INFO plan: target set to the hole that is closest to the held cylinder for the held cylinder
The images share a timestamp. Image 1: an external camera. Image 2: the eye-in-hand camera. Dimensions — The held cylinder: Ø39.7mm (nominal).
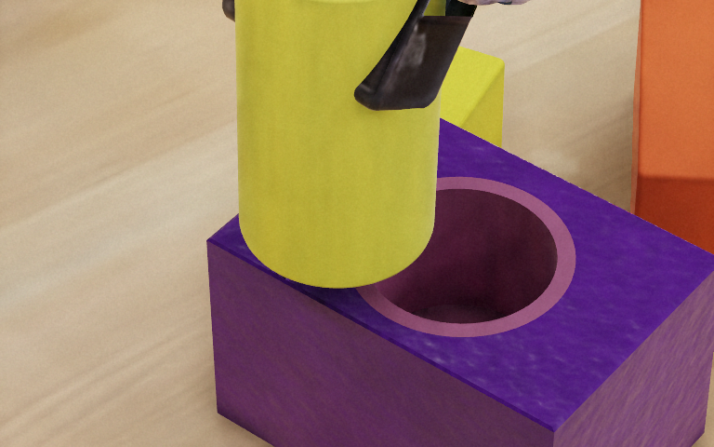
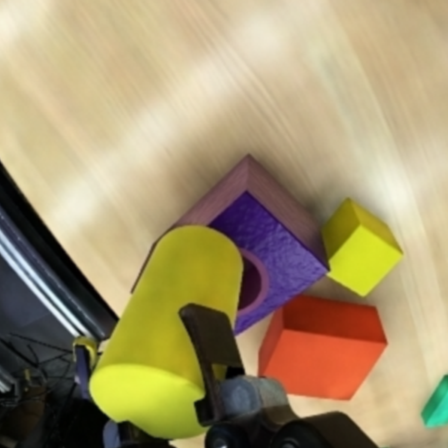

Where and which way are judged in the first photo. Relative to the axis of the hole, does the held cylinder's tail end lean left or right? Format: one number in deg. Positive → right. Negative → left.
+1

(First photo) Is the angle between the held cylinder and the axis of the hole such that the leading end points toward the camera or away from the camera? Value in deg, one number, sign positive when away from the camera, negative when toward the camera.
+2

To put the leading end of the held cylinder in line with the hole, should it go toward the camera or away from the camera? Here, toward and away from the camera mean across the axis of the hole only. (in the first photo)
away

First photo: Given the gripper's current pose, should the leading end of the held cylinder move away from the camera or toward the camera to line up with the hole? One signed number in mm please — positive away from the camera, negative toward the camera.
+12
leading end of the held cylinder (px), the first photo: [336, 219]
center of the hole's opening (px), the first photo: [460, 254]
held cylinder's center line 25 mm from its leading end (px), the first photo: [337, 130]
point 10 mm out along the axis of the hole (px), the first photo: [461, 219]
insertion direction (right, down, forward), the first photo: [0.01, 0.73, 0.68]
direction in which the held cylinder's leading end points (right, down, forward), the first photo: [-0.02, 0.70, 0.71]
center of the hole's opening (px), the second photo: [222, 283]
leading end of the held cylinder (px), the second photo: [198, 263]
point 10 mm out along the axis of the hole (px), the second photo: [220, 295]
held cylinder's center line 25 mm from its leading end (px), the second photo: [186, 299]
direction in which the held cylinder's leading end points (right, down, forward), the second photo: [0.22, -0.43, 0.88]
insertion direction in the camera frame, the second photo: [0.18, -0.41, 0.89]
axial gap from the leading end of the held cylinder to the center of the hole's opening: 21 mm
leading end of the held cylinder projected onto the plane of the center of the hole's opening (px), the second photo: [204, 238]
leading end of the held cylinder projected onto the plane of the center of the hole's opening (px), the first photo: [337, 293]

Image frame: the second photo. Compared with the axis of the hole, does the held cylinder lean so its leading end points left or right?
right

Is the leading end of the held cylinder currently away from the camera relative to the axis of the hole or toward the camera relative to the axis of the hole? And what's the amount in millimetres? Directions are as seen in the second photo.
25 mm toward

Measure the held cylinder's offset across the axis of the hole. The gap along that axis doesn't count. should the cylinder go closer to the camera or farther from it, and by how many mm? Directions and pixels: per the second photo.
farther from the camera, 25 mm

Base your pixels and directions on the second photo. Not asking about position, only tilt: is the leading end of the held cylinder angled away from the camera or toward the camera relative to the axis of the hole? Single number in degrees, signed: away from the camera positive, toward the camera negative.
-1
